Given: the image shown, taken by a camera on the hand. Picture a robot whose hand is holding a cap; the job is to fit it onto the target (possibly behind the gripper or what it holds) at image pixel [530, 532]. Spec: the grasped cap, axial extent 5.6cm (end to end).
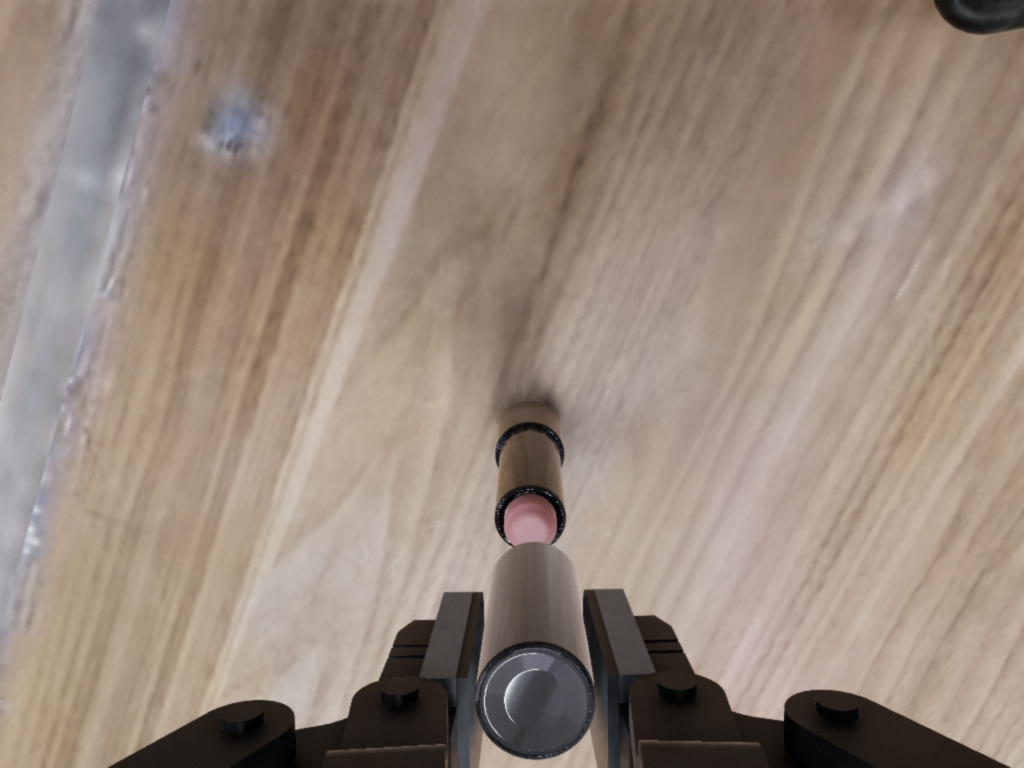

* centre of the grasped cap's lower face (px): (534, 584)
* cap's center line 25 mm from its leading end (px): (534, 627)
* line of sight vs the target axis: 25 deg
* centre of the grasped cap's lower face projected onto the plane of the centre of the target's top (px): (534, 573)
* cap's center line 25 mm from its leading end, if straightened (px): (535, 651)
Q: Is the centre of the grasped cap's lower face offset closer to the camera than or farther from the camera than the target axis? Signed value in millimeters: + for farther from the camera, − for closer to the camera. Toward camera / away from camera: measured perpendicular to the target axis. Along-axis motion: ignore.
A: +9.7
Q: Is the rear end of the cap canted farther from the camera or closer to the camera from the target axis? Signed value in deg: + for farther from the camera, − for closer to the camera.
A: -11
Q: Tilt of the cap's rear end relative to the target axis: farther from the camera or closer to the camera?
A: closer
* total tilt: 11 deg
